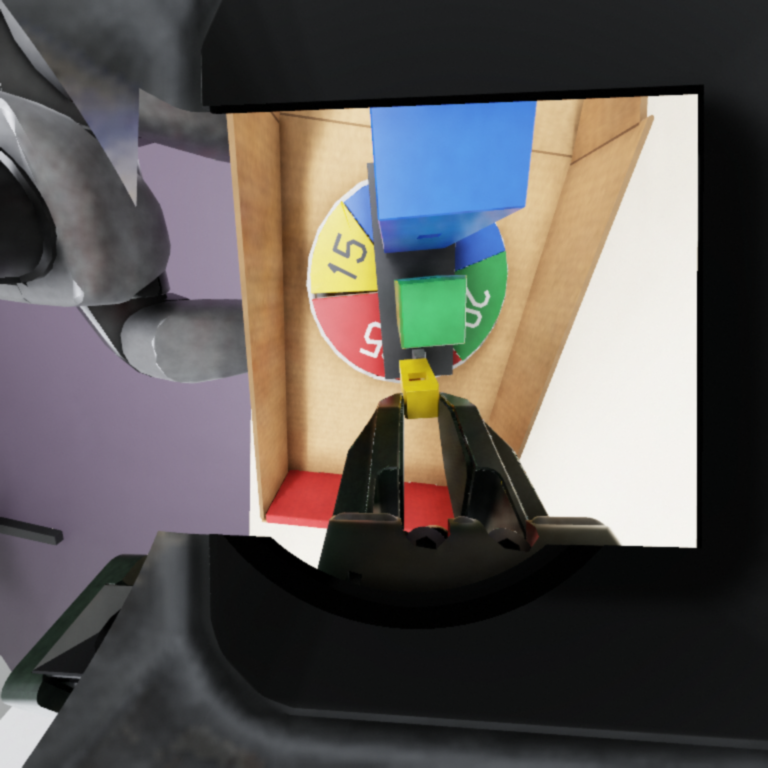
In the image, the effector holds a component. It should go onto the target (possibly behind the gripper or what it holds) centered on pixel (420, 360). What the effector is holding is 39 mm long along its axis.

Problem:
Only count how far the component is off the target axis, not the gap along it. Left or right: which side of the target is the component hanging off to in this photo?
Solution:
left
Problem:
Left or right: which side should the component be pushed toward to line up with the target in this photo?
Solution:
right
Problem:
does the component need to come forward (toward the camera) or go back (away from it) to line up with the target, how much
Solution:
forward, 4 mm
